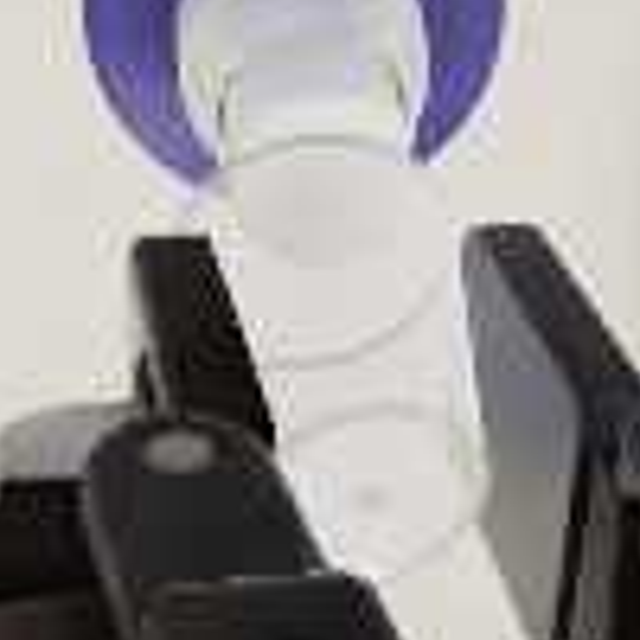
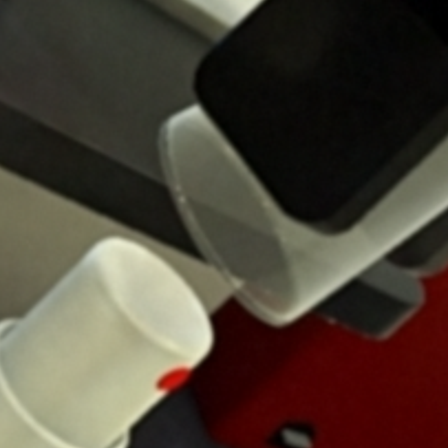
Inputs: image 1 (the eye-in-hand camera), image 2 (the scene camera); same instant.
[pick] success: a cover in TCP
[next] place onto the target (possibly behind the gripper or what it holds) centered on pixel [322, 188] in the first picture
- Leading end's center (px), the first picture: [311, 253]
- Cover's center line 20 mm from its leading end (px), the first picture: [347, 402]
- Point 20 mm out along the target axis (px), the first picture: [335, 281]
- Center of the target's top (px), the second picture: [157, 293]
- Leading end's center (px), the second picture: [230, 220]
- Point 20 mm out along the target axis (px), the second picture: [278, 175]
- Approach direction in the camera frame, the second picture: [-0.67, 0.70, 0.26]
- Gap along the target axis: 13.1 mm
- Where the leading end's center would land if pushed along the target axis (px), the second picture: [151, 296]
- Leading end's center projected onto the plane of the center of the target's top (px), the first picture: [303, 194]
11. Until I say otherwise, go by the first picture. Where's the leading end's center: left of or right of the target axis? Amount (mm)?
Left, 1.8 mm
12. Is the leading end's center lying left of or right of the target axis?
Left
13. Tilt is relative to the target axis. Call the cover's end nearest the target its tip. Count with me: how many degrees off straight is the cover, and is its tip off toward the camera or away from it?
13 degrees, toward the camera.
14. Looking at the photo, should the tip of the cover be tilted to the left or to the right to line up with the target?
To the right.
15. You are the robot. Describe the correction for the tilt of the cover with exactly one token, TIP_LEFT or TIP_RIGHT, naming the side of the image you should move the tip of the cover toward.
TIP_RIGHT
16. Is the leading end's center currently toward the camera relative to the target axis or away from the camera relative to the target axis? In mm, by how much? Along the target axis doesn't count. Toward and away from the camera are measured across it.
Away, 0.3 mm
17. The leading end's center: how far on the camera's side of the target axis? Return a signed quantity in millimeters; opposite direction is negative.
-0.3
